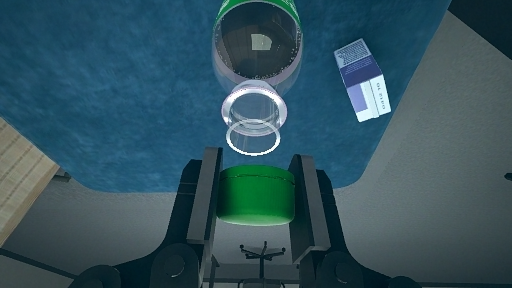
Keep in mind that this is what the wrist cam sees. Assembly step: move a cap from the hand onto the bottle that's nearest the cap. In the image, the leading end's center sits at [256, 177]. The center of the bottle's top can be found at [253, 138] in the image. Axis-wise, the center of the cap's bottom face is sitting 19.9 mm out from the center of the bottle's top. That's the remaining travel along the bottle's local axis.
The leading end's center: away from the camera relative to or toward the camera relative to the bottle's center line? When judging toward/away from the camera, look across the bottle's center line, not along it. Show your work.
Leading end at [256, 177], bottle at [253, 138]
Gap along the axis ≈ 19.9 mm
Pushed straight on, it lands at [257, 141]
Its miss has a component of 2.2 px away from the camera
Scale that way ≈ 1.43 px/mm
Offset = 2.2 / 1.43 = 1.5 mm
Final answer: Away
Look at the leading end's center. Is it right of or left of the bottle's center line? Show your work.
Leading end at [256, 177], bottle at [253, 138]
Gap along the axis ≈ 19.9 mm
Pushed straight on, it lands at [257, 141]
Its miss has a component of 4.6 px right
Scale that way ≈ 2.16 px/mm
Offset = 4.6 / 2.16 = 2.1 mm
Final answer: Right
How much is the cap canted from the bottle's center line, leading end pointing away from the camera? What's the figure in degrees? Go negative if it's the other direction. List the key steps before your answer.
If it were straight, the cap would be seen about 58° from end-on
It's seen about 73° from end-on
Its rear end leans 73 - 58 = 15° away from the camera, so its leading end points toward the camera
Final answer: -15
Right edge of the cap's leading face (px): [293, 179]
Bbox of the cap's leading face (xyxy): [219, 164, 294, 187]
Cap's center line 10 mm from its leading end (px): [255, 202]
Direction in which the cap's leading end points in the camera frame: [0.03, -0.90, 0.43]
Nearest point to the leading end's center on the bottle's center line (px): [251, 175]
